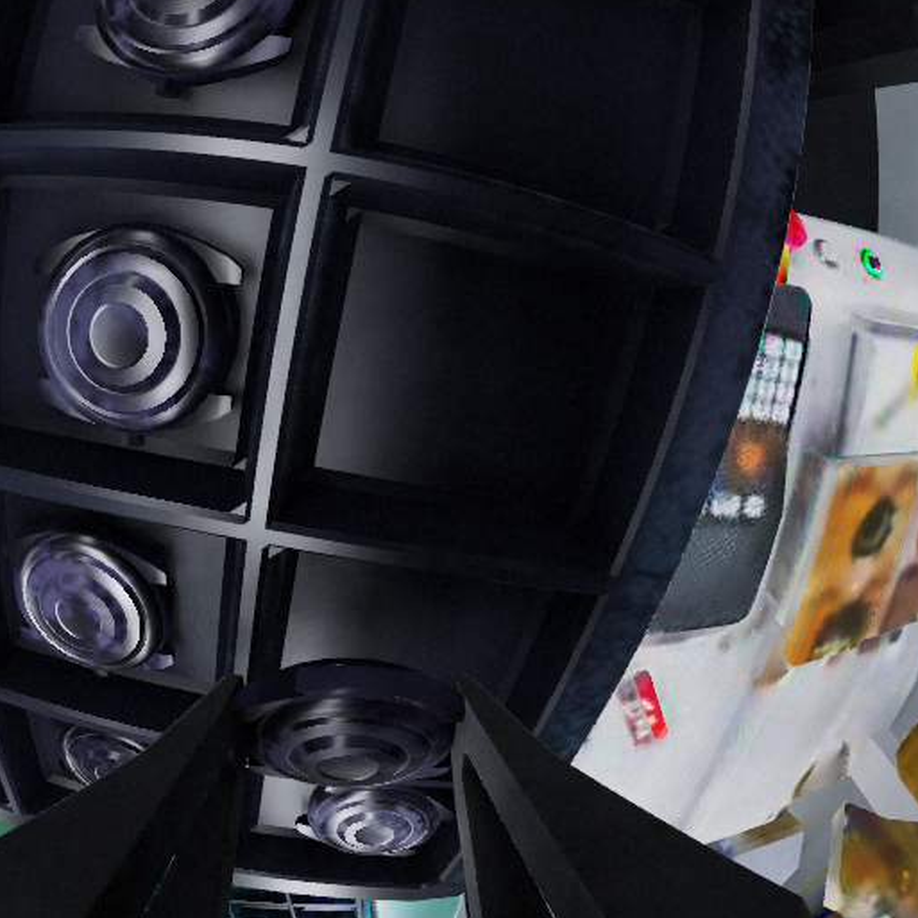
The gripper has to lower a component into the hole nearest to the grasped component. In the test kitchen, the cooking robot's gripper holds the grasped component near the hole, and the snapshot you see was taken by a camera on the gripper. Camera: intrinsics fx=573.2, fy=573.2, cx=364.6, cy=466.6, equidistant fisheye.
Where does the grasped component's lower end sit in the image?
(349, 710)
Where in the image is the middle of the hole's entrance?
(410, 691)
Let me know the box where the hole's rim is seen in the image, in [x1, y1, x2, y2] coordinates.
[240, 544, 607, 783]
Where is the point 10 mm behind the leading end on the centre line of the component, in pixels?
(348, 755)
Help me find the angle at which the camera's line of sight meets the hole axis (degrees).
44
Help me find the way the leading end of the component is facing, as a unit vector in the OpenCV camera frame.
[-0.01, -0.59, 0.80]
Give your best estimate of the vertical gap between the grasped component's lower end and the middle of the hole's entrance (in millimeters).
9
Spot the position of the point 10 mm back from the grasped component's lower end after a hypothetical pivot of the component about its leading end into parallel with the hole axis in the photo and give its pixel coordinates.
(348, 748)
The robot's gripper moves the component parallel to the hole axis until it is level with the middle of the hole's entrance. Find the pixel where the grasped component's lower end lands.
(349, 678)
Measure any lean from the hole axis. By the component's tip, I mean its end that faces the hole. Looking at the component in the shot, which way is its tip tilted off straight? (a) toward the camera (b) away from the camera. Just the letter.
a
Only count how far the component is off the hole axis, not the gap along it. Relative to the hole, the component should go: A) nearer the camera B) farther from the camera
B
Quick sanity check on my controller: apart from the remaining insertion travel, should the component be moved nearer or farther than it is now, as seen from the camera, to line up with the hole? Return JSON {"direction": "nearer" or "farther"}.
{"direction": "farther"}
